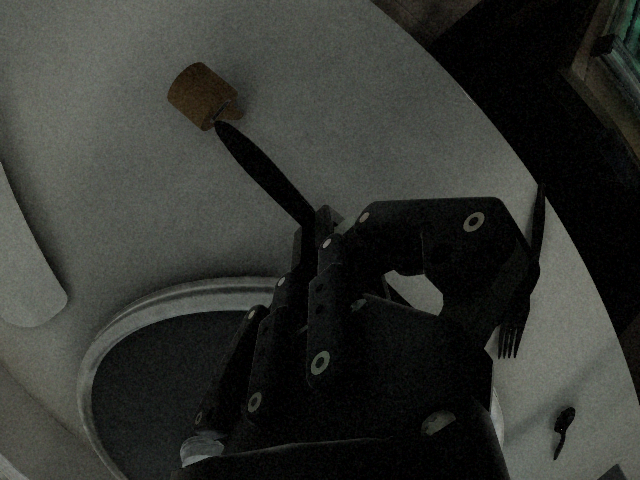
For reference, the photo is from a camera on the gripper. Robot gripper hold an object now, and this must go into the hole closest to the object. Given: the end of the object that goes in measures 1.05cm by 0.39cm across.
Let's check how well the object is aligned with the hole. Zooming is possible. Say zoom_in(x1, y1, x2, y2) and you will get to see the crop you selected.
zoom_in(160, 70, 260, 170)
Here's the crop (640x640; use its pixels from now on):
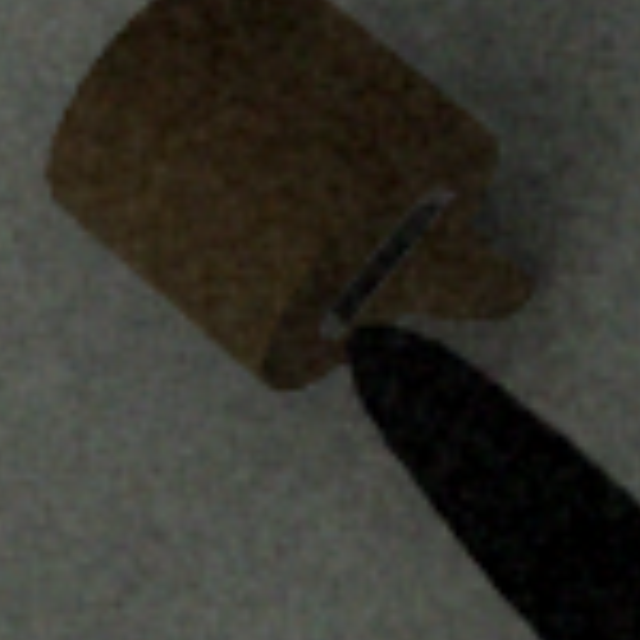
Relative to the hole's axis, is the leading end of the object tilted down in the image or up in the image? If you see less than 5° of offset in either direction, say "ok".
ok
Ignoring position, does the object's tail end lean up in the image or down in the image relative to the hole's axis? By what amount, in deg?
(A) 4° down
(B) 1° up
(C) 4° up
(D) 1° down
A
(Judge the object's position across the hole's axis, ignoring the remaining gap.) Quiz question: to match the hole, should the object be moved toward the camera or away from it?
Away from it
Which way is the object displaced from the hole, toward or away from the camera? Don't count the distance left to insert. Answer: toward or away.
toward
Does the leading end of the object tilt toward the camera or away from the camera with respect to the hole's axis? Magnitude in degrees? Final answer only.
toward, 1°
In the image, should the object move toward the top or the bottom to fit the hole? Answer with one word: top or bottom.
top
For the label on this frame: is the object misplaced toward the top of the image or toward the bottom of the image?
Bottom
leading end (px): x=355, y=331
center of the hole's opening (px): x=382, y=263
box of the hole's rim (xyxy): [330, 203, 441, 324]
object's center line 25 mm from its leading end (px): x=571, y=547
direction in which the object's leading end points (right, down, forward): [-0.69, -0.70, -0.19]
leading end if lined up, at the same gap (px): x=413, y=289
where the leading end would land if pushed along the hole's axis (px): x=324, y=304
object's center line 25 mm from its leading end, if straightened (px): x=586, y=531
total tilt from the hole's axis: 4°
